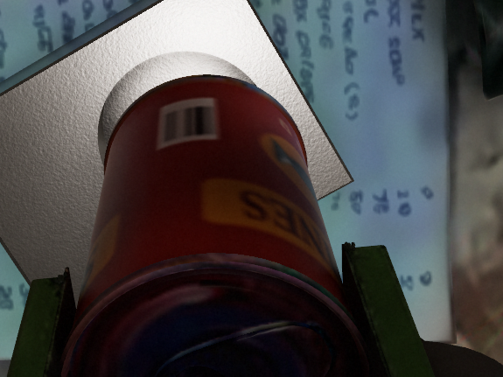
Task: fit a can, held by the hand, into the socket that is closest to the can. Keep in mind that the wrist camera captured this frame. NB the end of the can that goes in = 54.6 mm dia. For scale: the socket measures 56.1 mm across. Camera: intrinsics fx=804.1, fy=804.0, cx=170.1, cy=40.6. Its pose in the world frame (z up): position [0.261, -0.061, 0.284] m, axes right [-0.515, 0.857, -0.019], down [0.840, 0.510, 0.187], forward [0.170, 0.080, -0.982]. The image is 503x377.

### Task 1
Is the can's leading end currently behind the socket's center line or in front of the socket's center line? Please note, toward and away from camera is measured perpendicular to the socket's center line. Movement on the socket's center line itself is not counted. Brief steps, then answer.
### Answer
Leading end at (205,167), socket at (185,137)
Gap along the axis ≈ 37.9 mm
Pushed straight in, it lands at (202,126)
Its miss has a component of 9.9 px toward the viewer
Scale that way ≈ 3.02 px/mm
Offset = 9.9 / 3.02 = 3.3 mm
So: in front

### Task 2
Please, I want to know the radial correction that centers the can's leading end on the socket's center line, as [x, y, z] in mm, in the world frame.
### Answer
[5.8, -2.9, 0.0]

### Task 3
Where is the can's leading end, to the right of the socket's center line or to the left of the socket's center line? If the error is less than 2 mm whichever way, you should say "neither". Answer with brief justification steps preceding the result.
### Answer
Leading end at (205,167), socket at (185,137)
Gap along the axis ≈ 37.9 mm
Pushed straight in, it lands at (202,126)
Its miss has a component of 17.5 px to the right
Scale that way ≈ 3.14 px/mm
Offset = 17.5 / 3.14 = 5.6 mm
So: right

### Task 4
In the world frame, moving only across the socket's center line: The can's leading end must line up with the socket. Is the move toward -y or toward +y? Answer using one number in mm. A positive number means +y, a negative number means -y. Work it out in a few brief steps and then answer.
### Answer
Move to the right ≈ -5.6 mm, along [-0.55, 0.84, 0.00]
Move away from the viewer ≈ 3.3 mm, along [0.84, 0.55, 0.00]
y: -5.6 × 0.84 + 3.3 × 0.55 = -2.9 mm
So: -2.9

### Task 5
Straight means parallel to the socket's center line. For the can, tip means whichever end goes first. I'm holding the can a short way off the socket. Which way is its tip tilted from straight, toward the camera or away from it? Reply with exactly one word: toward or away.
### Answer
toward

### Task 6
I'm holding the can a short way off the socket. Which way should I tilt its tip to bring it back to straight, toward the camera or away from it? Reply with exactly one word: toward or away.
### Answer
away

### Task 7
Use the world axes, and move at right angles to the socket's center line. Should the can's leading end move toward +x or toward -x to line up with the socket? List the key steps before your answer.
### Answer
Move to the right ≈ -5.6 mm, along [-0.55, 0.84, 0.00]
Move away from the viewer ≈ 3.3 mm, along [0.84, 0.55, 0.00]
x: -5.6 × -0.55 + 3.3 × 0.84 = 5.9 mm
So: +x
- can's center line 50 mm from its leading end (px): (210,277)
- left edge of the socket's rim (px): (97,139)
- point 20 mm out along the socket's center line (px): (185,157)
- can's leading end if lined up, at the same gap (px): (185,179)
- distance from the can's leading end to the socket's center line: 6.4 mm
